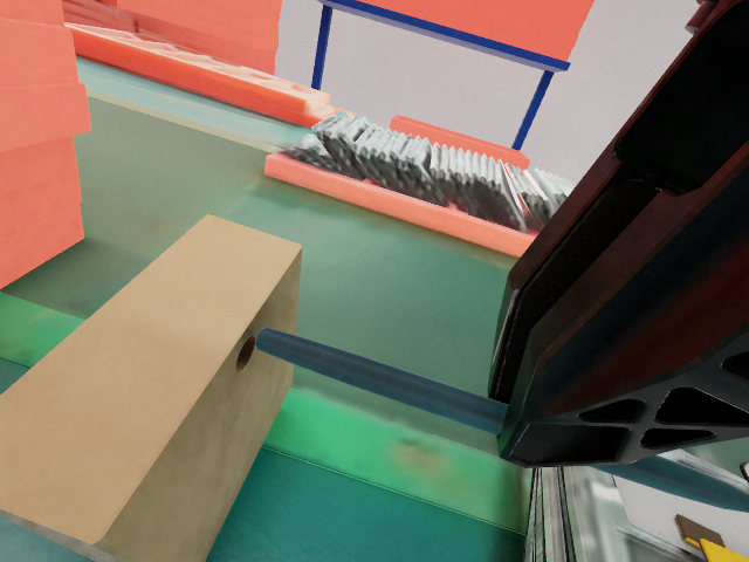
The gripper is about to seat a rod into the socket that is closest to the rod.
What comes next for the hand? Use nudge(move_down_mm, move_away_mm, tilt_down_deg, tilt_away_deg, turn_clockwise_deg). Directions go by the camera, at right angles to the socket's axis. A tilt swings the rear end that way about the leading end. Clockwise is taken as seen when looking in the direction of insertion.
nudge(4.2, 4.9, 0, -2, 0)
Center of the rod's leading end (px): (258, 337)
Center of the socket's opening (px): (245, 353)
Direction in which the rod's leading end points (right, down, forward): [-0.95, -0.32, 0.02]
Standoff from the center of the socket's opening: 2.7 mm
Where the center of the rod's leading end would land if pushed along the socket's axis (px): (247, 333)
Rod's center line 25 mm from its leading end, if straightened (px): (368, 375)
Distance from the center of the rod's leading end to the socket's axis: 6.5 mm
